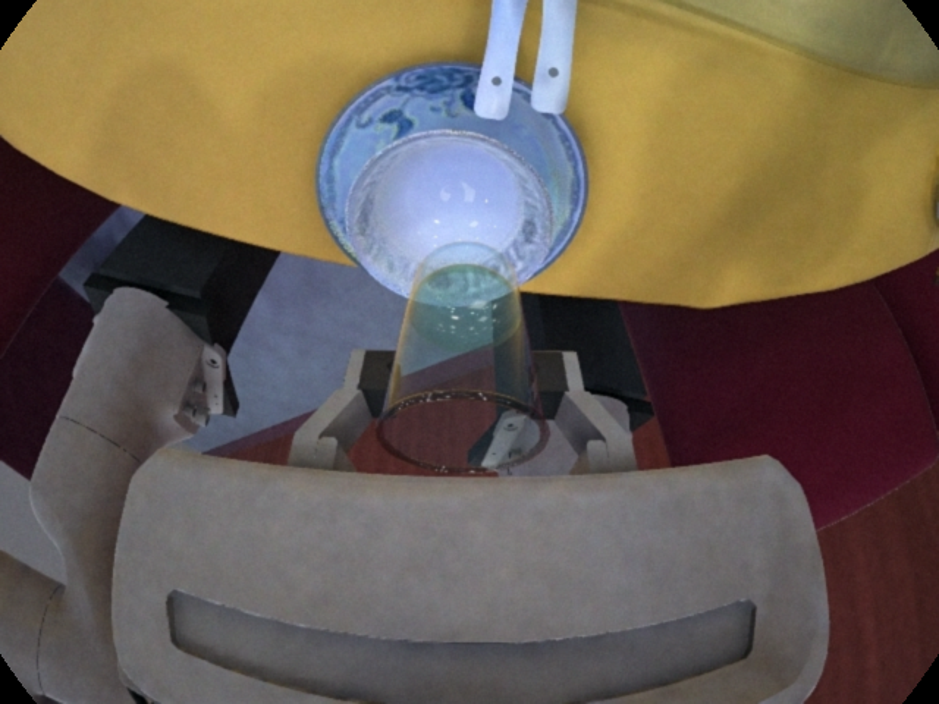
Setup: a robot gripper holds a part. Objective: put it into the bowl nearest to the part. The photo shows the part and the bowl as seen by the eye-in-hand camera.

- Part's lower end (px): (466, 279)
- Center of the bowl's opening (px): (448, 231)
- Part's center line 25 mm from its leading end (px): (464, 322)
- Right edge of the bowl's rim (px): (549, 238)
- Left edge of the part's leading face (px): (417, 277)
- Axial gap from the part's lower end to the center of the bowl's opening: 53.4 mm
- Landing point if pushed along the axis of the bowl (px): (467, 214)
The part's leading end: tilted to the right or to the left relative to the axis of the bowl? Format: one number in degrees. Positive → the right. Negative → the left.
0
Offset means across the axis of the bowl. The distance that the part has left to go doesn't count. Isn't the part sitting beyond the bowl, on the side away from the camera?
No
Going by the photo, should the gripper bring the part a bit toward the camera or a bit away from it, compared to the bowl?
A bit away from the camera, 11.5 mm.
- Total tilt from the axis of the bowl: 1 degree
